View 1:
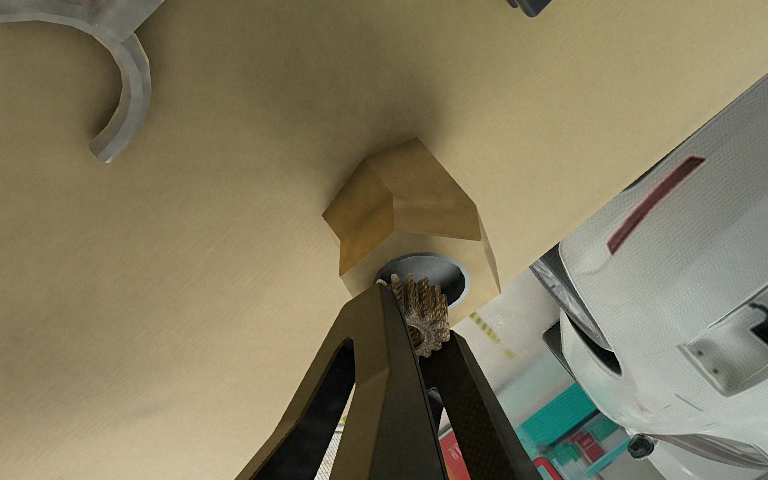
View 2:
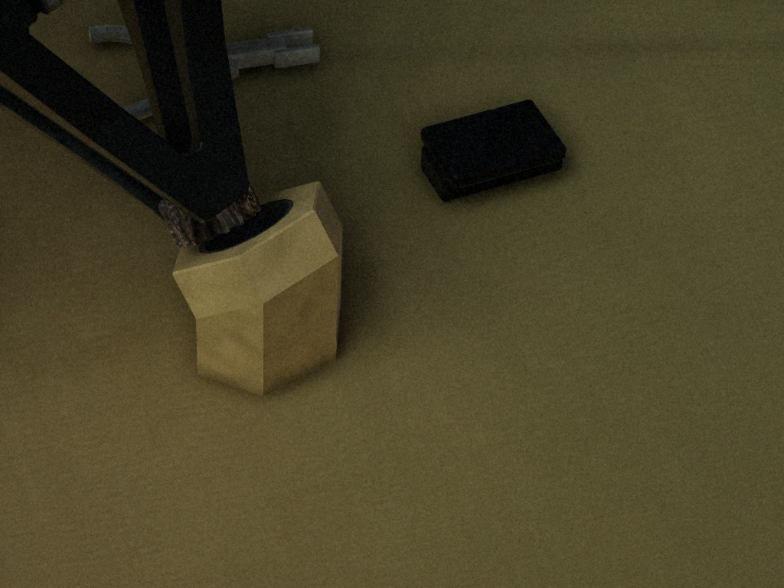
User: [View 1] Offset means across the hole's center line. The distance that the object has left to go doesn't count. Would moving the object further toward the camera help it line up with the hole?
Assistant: Yes
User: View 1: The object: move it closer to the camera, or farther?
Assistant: Closer
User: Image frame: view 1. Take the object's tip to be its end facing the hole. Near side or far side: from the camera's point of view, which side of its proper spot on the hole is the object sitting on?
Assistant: Far side
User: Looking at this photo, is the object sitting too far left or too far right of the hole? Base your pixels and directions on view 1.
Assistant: It's sitting too far left.
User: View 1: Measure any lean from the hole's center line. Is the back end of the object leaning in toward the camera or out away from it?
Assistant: toward
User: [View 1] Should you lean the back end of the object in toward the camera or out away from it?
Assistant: away
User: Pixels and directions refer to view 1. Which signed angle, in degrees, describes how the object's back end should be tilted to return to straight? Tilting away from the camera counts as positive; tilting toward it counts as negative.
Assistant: +5°
